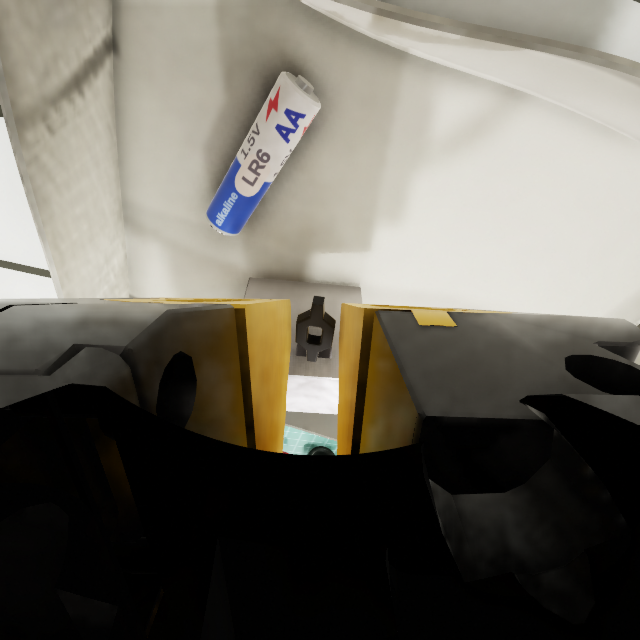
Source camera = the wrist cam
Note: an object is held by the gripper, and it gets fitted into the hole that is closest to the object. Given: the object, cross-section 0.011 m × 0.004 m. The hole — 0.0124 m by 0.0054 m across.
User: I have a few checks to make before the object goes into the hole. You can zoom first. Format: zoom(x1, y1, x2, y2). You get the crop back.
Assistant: zoom(240, 270, 400, 430)
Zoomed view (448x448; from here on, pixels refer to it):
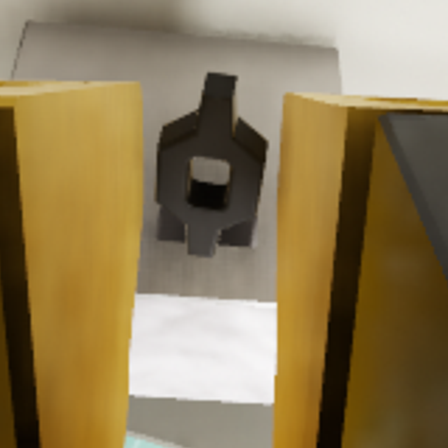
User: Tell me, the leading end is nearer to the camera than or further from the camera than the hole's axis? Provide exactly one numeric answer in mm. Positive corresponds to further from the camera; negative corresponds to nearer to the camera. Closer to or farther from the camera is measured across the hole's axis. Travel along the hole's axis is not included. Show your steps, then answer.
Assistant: Leading end at (202, 244), hole at (207, 227)
Gap along the axis ≈ 5.1 mm
Pushed straight in, it lands at (198, 272)
Its miss has a component of 46.4 px nearer to the camera
Scale that way ≈ 6.54 px/mm
Offset = 46.4 / 6.54 = 7.1 mm
Answer: -7.1
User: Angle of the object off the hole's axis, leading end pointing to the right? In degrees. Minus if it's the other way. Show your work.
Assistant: Leading end at (202, 244)
20 mm back along its center line: (216, 115)
If it were straight, that would be at (219, 116)
The difference has a component of 3.0 px to the left
At about 10.16 px/mm, that's 3.0 / 10.16 = 0.3 mm
Its back end leans asin(0.3 / 20) = 1° that way, so its leading end points to the right
Answer: 1
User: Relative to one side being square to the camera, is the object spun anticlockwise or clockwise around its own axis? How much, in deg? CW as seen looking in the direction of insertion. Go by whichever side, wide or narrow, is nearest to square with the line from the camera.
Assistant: Clockwise, 3 degrees
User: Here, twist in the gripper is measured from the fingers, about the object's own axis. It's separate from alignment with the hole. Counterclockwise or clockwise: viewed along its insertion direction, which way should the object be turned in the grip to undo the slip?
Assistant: It should be turned counterclockwise in the grip.
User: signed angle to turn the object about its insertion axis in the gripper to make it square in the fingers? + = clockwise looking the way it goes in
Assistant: -6°
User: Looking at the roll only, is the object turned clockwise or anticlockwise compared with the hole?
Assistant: Clockwise
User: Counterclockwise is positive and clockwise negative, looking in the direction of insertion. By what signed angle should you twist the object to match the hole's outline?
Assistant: +6°
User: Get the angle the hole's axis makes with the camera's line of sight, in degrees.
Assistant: 40 degrees
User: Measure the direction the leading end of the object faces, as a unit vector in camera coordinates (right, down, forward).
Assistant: [-0.09, 0.72, 0.69]
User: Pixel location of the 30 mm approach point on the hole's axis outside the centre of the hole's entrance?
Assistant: (233, 33)
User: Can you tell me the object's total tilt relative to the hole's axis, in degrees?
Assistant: 1 degree
